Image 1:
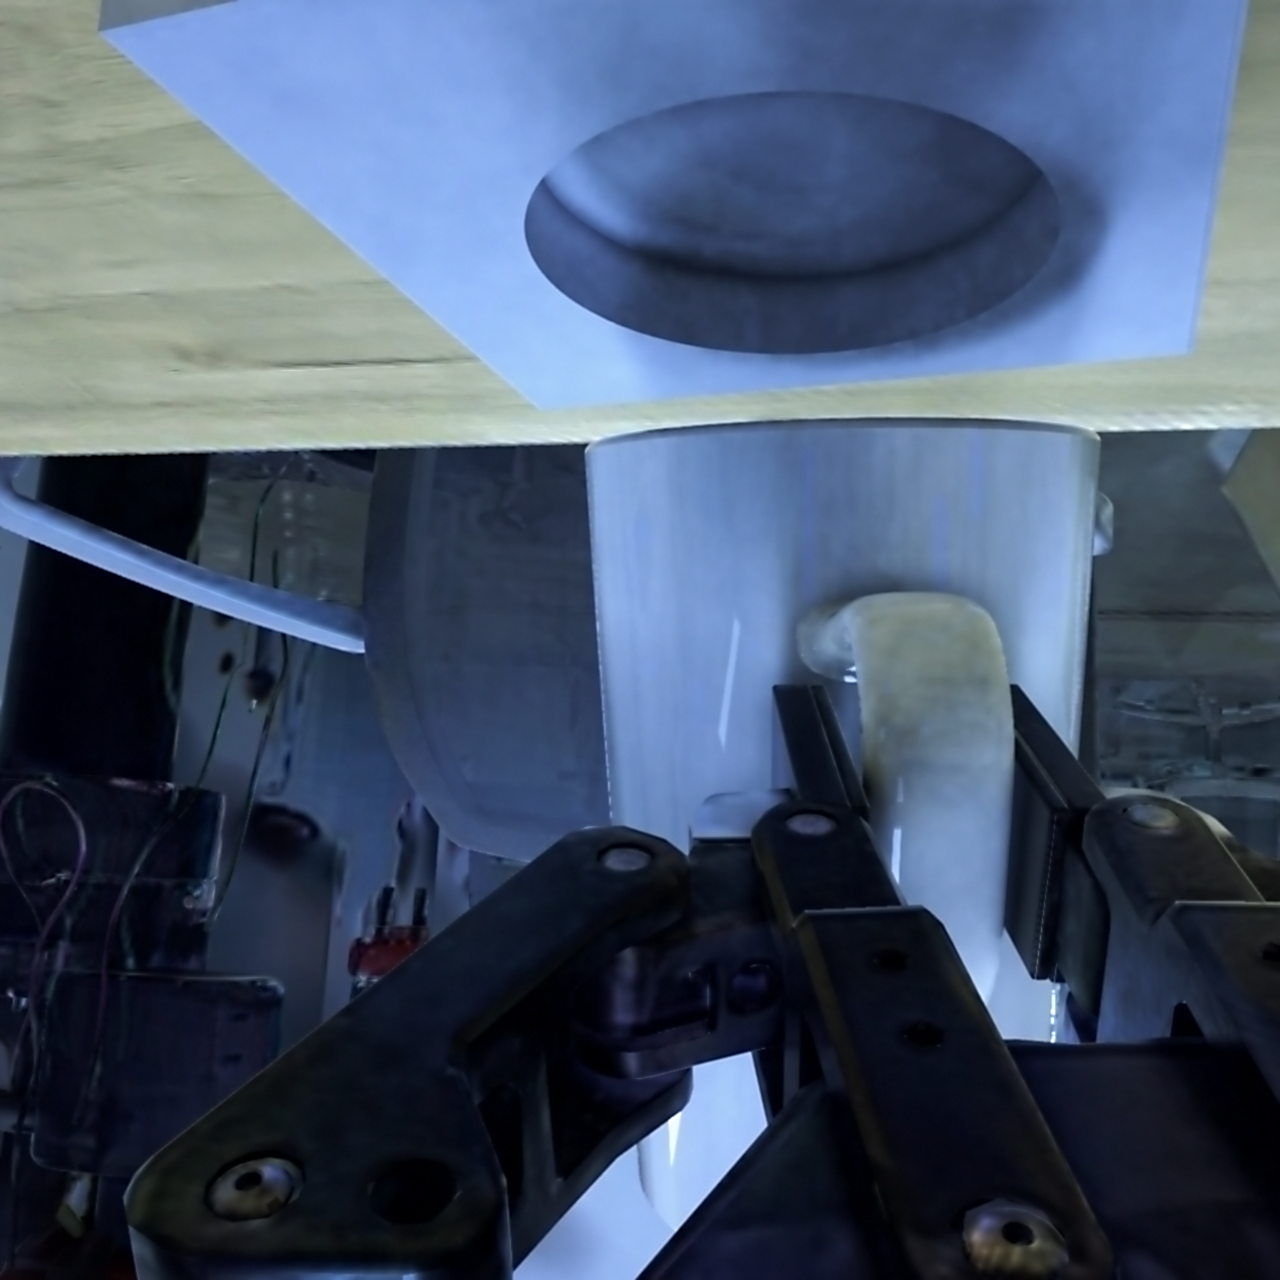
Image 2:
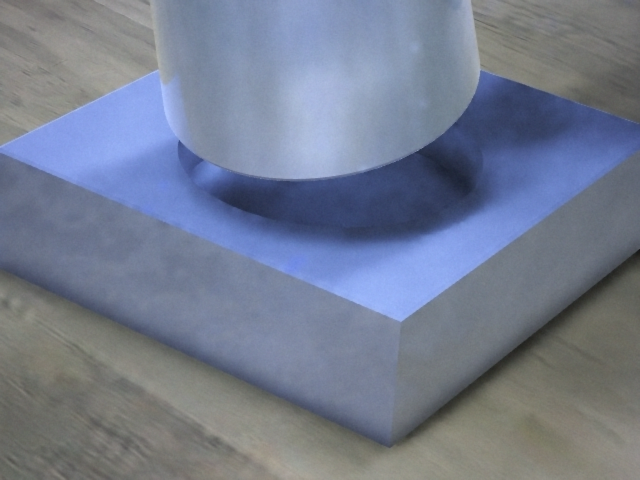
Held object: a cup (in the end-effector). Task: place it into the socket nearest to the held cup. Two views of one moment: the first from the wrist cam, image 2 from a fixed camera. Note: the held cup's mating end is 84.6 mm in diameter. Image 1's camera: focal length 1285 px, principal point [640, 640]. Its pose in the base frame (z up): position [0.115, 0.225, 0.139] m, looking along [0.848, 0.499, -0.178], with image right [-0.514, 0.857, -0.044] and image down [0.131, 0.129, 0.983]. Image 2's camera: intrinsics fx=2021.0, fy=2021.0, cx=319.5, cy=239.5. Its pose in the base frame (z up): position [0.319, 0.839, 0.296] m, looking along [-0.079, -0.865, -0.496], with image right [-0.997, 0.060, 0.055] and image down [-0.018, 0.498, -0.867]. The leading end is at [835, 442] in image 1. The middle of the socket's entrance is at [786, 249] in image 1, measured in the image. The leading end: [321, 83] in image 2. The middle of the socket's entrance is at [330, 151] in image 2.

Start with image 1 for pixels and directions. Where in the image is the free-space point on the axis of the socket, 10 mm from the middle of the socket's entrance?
[784, 306]

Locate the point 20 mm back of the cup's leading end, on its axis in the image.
[835, 561]

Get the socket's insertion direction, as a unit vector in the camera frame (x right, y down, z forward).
[0.04, -0.98, 0.18]

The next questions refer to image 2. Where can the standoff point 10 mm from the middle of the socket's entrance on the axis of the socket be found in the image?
[333, 119]

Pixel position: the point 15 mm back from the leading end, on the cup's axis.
[314, 36]

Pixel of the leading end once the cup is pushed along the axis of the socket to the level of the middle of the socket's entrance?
[315, 176]

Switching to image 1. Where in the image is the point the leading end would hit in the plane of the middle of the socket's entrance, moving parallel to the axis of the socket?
[838, 285]

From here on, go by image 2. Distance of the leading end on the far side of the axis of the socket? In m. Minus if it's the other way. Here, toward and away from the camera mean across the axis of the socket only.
-0.015

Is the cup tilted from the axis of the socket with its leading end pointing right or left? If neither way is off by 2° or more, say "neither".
right

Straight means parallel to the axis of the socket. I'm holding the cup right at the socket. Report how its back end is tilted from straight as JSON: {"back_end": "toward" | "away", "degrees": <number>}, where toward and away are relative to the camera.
{"back_end": "toward", "degrees": 11}

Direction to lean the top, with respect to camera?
Away from the camera.

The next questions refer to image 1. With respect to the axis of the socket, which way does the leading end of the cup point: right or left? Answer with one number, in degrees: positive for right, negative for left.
-1

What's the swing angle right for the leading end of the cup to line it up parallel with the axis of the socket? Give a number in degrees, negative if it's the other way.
1

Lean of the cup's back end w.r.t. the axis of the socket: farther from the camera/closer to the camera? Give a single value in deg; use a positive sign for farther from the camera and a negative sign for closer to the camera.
14

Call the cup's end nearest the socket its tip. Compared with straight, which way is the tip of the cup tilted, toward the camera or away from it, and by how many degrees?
Toward the camera, 14°
